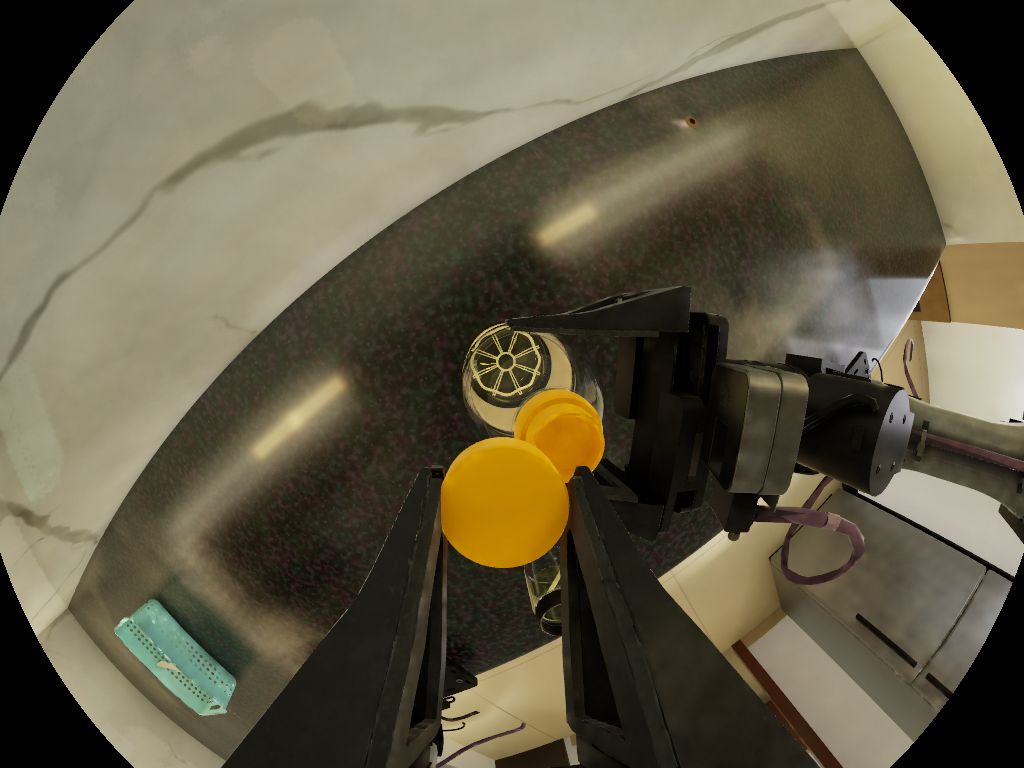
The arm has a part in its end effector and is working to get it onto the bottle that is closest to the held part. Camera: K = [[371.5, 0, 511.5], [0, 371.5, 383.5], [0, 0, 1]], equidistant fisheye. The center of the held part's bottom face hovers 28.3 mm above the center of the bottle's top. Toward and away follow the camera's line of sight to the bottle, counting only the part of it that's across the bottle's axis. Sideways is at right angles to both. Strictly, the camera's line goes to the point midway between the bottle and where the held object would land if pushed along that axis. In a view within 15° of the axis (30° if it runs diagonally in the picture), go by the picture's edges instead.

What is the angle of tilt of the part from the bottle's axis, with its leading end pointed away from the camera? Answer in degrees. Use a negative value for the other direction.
10
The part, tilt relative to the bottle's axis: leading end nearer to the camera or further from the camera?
Further
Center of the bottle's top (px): (568, 448)
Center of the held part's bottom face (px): (502, 495)
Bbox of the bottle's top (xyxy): [531, 411, 605, 483]
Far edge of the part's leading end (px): (526, 543)
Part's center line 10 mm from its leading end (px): (503, 507)
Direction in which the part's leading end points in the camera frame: [-0.06, 0.02, 1.00]
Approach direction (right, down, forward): [-0.10, -0.16, 0.98]
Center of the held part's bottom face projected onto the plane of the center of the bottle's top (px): (495, 456)
